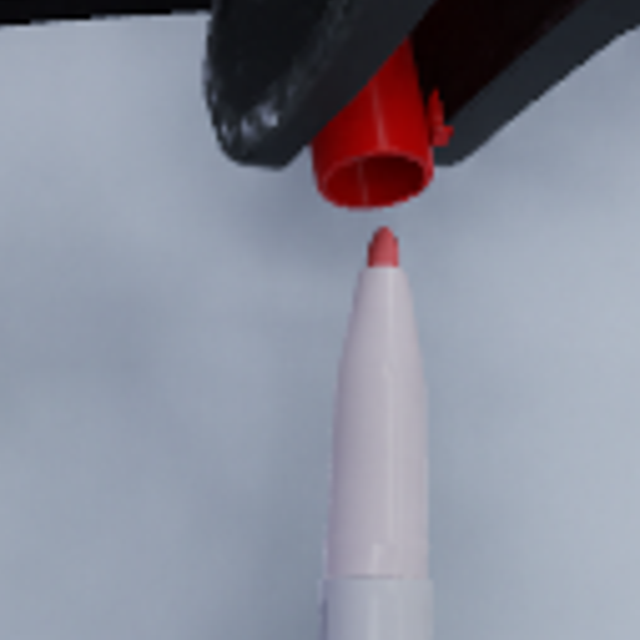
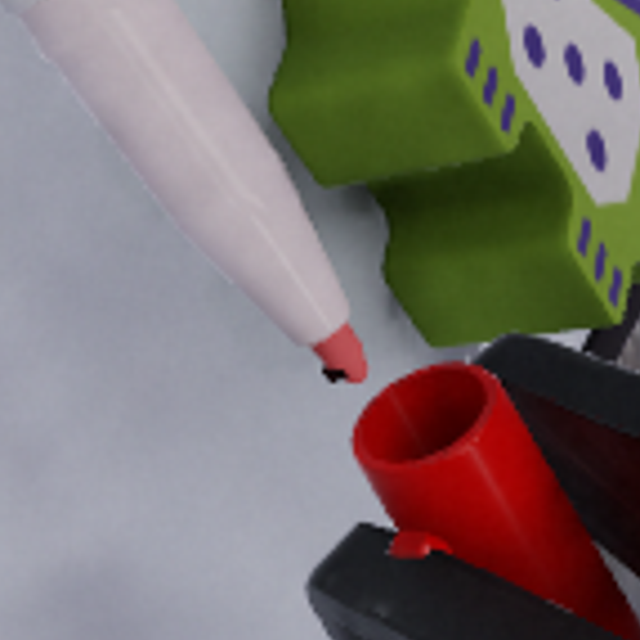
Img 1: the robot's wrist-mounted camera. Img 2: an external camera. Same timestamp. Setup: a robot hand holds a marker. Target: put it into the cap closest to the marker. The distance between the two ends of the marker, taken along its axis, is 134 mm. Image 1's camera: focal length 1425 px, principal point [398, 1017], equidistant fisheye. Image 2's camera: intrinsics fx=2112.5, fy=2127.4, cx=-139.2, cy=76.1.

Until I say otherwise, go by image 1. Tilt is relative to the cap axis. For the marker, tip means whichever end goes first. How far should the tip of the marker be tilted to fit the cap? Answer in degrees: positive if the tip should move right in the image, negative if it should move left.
-11°
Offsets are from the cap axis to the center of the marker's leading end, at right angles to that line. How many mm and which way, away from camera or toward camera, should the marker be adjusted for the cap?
2.8 mm toward the camera.
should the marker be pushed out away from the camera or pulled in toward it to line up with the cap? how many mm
pulled in toward the camera, 2.8 mm
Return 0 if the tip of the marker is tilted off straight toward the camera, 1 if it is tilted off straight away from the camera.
0
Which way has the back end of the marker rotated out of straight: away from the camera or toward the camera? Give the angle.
Away from the camera, 12°
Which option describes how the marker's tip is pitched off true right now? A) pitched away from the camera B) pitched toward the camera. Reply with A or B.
B
